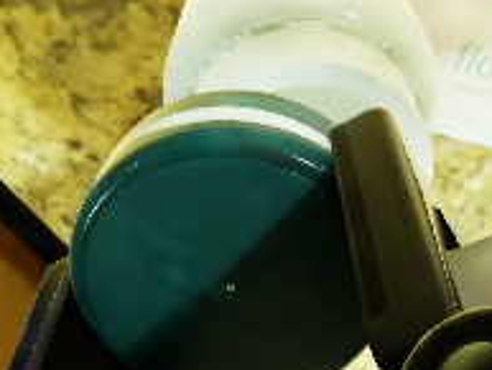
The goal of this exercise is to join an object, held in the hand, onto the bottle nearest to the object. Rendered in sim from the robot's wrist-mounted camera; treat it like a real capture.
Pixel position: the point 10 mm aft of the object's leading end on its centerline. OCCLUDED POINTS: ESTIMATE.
(234, 265)
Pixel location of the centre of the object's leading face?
(241, 222)
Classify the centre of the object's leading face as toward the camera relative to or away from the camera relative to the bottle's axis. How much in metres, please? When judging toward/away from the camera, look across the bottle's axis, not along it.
away, 0.0021 m
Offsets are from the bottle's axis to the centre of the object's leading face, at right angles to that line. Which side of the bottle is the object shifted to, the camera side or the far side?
The far side, 2.1 mm.
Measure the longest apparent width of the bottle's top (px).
255 px
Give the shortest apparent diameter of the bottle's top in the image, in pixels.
206 px
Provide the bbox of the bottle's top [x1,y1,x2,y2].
[180, 63, 434, 270]
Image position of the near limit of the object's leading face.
(239, 88)
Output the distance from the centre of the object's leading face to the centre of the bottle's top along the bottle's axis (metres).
0.0080 m
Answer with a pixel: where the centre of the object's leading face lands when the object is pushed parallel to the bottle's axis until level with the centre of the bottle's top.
(243, 188)
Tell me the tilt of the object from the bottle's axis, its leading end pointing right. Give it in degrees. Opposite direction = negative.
2
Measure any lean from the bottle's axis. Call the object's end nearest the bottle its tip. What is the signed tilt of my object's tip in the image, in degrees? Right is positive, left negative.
2°
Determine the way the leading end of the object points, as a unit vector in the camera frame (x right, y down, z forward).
[0.03, -0.42, 0.91]
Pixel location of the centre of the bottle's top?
(305, 178)
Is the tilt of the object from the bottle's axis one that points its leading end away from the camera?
yes
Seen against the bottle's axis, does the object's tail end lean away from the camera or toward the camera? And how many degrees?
toward, 7°
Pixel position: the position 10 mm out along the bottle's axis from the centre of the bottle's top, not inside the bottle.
(308, 220)
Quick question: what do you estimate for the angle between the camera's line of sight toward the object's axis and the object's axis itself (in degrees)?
33°
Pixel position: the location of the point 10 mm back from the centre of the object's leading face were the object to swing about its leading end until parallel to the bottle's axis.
(236, 273)
